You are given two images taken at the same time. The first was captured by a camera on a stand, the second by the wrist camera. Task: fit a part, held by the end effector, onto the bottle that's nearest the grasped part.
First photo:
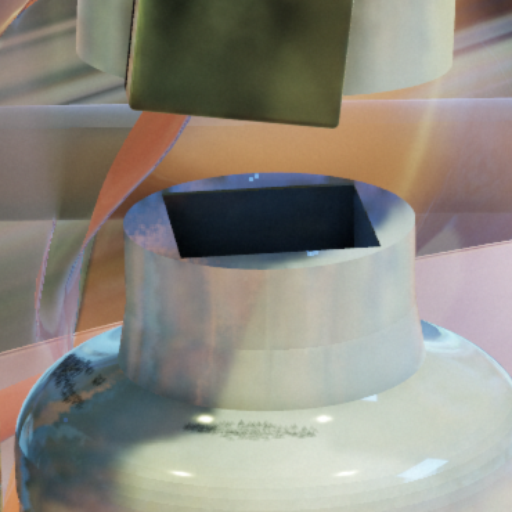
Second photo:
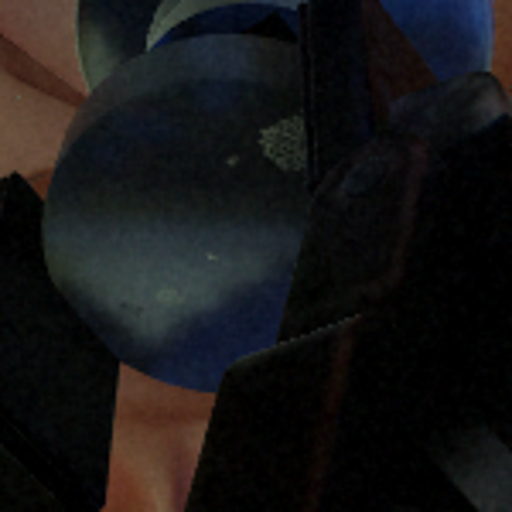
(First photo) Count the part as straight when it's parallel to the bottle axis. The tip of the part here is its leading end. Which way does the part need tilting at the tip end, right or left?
Right
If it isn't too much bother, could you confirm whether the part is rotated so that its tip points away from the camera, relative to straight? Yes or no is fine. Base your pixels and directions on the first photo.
No
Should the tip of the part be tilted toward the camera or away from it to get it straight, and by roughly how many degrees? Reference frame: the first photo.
Away from the camera, 5°
